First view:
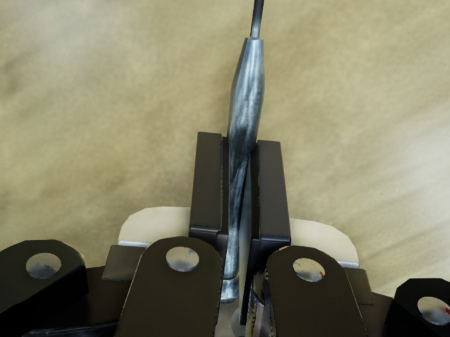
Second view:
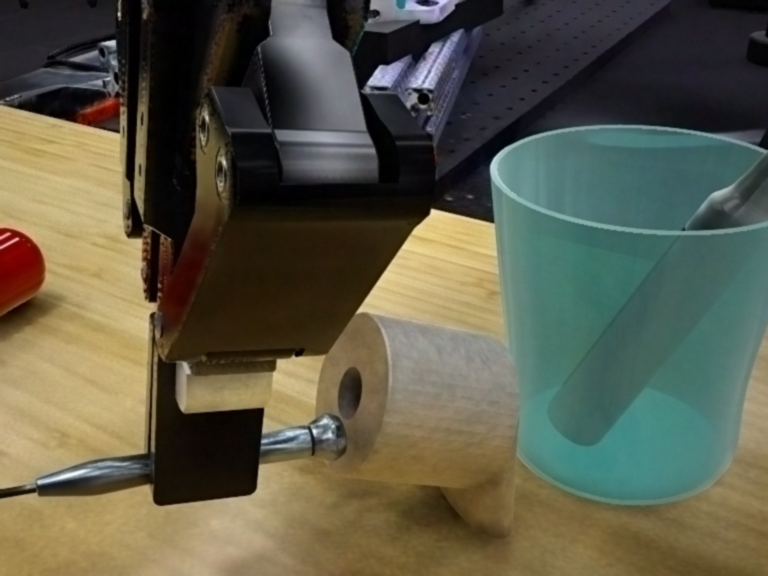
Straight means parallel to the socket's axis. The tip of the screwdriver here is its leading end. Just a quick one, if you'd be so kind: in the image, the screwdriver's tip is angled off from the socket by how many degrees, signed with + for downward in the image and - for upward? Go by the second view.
-15.7°
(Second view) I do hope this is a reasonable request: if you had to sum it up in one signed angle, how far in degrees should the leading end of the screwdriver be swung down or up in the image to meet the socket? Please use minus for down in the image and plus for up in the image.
-15.7°
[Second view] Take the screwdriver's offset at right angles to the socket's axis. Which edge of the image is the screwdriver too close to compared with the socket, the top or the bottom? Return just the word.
bottom
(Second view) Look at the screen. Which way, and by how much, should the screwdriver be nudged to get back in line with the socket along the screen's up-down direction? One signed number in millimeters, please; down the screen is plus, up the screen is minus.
-9.8 mm
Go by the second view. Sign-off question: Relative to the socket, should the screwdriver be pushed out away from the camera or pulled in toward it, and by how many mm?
Out away from the camera, 5.3 mm
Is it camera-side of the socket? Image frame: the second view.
Yes.
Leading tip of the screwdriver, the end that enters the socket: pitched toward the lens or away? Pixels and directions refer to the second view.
Toward the lens
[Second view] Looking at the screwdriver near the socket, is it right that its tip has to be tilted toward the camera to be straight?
No
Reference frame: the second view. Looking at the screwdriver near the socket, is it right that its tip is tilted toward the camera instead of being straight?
Yes
